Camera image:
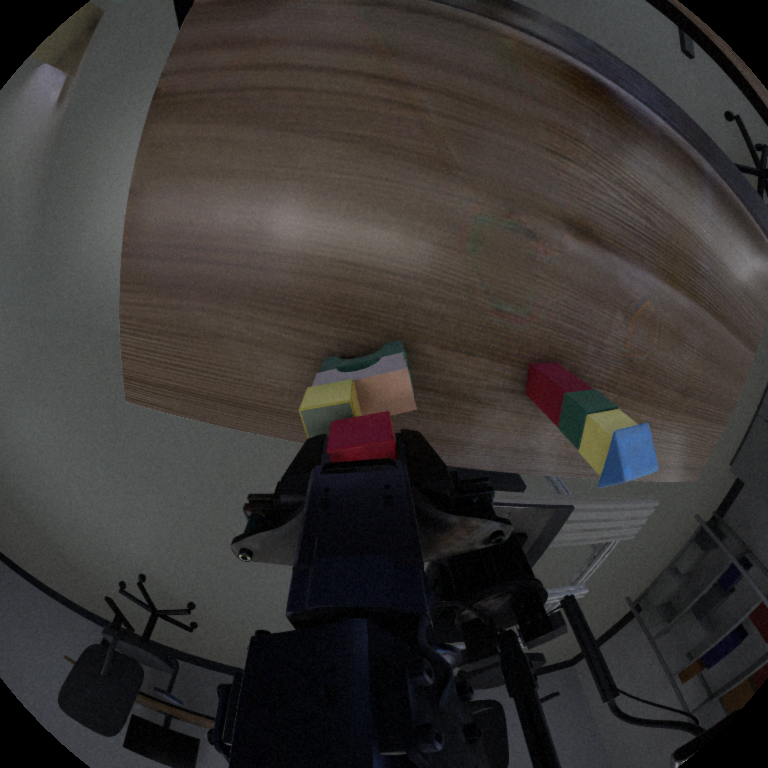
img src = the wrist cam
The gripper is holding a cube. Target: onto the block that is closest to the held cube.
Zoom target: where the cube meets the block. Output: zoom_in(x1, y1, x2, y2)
zoom_in(250, 330, 470, 550)
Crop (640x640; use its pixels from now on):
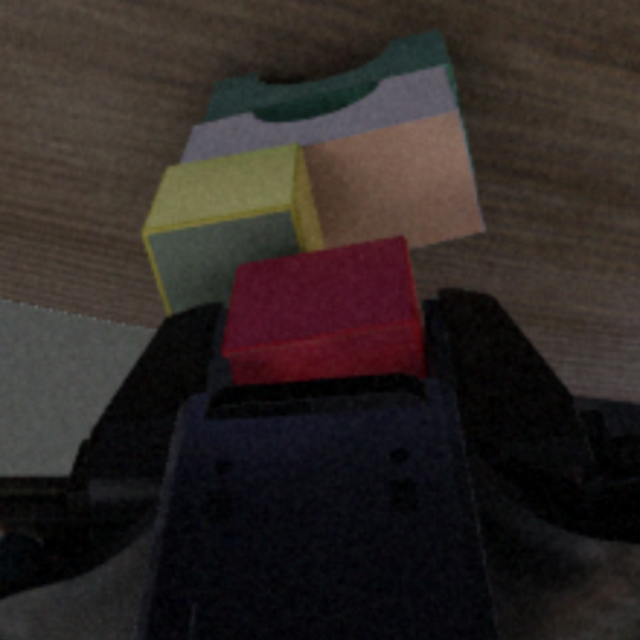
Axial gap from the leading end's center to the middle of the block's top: 5.2 mm
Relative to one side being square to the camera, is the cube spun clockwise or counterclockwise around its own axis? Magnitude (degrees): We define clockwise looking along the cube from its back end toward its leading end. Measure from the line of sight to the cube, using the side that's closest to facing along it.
Counterclockwise, 11°
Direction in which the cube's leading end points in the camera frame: [-0.05, -0.36, 0.93]
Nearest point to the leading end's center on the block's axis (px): (233, 302)
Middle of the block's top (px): (235, 288)
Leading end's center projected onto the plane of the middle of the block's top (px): (335, 301)
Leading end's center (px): (336, 316)
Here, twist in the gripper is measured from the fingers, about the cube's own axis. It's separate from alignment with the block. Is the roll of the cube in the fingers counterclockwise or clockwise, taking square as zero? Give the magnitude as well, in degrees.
Counterclockwise, 6°
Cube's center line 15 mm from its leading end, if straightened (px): (336, 363)
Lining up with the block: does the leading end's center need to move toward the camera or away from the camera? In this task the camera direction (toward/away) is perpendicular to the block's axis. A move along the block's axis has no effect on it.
Toward
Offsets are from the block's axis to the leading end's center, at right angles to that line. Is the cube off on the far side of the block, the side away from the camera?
Yes
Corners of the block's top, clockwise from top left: (138, 230), (296, 203), (329, 341), (181, 364)
